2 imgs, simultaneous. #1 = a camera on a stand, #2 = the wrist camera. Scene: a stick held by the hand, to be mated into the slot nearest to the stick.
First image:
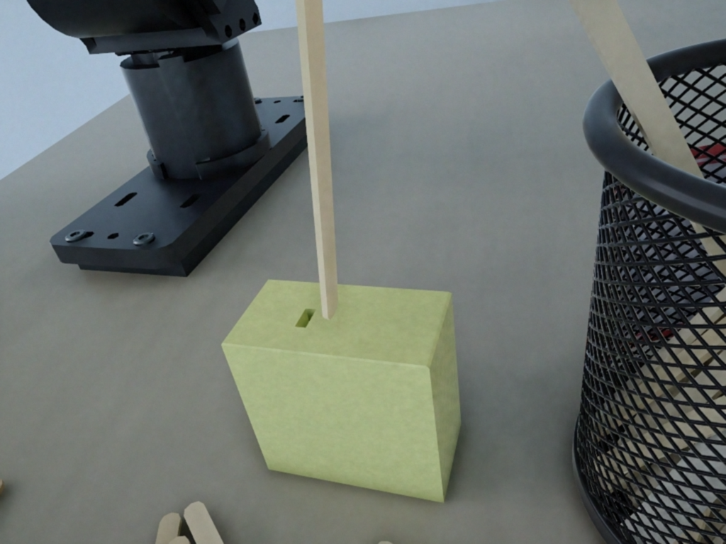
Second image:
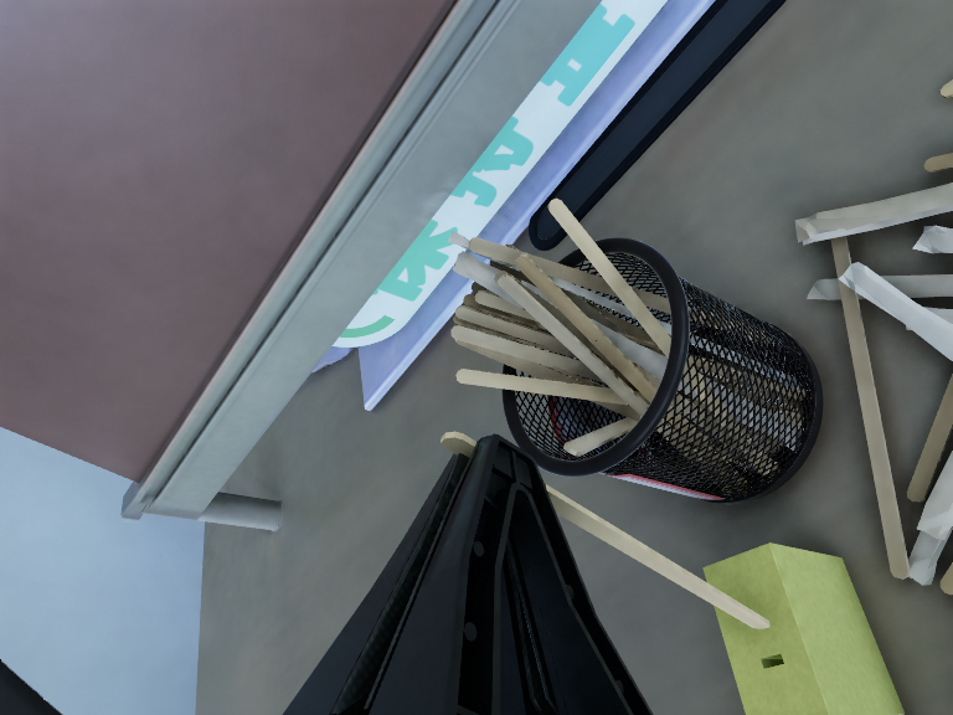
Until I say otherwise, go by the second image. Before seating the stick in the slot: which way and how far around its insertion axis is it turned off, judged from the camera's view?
clockwise 6°
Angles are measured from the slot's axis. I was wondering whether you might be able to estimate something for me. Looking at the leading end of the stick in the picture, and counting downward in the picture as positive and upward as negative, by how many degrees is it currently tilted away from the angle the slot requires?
+13°
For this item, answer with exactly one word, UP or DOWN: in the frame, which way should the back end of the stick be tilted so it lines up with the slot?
DOWN
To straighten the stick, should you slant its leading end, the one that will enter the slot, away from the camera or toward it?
toward
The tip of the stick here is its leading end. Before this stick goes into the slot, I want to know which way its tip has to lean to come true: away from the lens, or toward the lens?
Toward the lens
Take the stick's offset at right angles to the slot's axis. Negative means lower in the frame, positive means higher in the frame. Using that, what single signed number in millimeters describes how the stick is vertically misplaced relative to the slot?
+10.1 mm
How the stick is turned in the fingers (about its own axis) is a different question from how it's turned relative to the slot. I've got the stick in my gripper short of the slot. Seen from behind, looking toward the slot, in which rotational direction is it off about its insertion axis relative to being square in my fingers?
Clockwise
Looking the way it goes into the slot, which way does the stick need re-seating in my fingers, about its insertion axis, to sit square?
Counterclockwise
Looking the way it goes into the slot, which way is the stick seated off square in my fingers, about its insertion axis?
Clockwise
